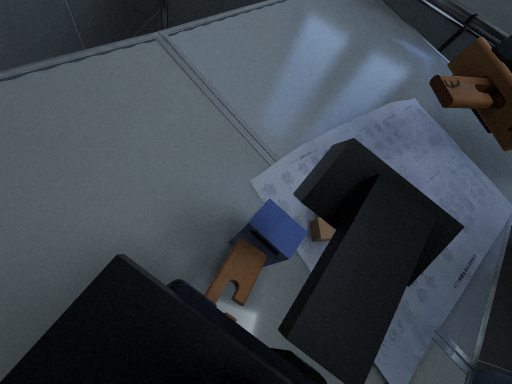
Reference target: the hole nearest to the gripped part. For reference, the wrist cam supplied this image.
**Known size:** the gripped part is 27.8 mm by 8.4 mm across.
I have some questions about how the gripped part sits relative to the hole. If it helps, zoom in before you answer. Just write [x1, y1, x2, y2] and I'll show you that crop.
[170, 190, 320, 340]
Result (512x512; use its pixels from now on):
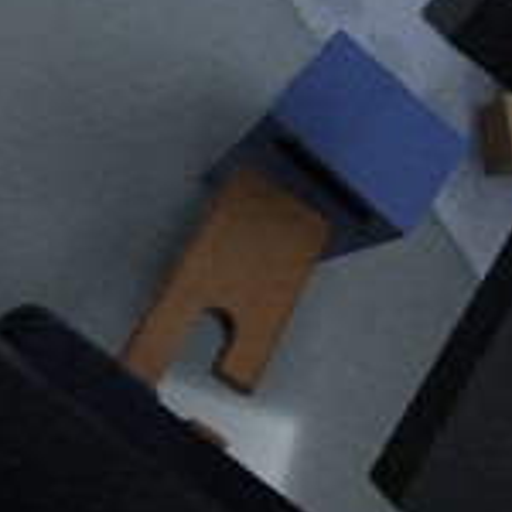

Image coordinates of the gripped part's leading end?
[281, 199]

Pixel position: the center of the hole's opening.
[323, 180]

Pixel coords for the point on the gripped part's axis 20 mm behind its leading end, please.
[242, 271]

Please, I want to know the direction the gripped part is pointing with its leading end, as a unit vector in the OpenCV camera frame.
[0.43, -0.64, 0.63]

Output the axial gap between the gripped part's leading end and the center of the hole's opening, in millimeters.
7.9

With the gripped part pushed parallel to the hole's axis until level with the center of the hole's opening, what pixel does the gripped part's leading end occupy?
[301, 175]

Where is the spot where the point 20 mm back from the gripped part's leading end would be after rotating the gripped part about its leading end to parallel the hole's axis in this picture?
[229, 267]

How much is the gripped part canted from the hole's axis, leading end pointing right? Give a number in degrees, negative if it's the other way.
-9

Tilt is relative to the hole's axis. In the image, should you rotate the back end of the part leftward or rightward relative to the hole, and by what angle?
Leftward, 9°

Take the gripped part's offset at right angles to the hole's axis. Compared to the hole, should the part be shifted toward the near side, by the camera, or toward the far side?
Toward the near side, 6.6 mm.

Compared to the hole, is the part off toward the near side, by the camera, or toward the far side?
Toward the far side, 6.6 mm.

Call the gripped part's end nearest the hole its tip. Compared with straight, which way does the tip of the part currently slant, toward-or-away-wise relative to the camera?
Away from the camera

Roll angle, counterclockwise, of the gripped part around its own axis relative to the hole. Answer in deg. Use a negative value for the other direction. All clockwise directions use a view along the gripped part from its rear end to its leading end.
0

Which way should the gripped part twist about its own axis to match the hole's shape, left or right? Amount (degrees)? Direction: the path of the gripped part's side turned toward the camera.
0°
